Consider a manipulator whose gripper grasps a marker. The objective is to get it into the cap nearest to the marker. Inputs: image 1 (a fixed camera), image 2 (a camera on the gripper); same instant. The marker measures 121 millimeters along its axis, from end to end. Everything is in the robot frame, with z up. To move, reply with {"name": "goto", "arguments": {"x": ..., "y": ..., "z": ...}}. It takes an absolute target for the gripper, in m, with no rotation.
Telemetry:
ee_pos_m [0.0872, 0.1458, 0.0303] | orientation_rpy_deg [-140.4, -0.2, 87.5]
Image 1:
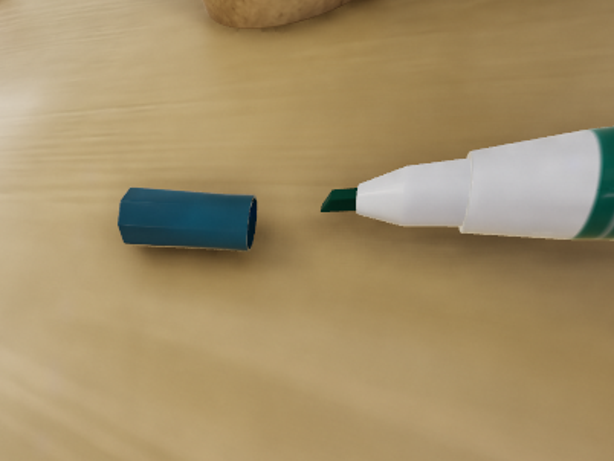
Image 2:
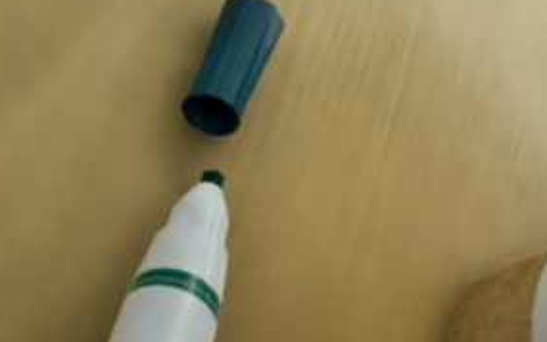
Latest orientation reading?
[-140.4, -0.2, 87.5]
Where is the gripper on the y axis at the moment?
0.1458 m
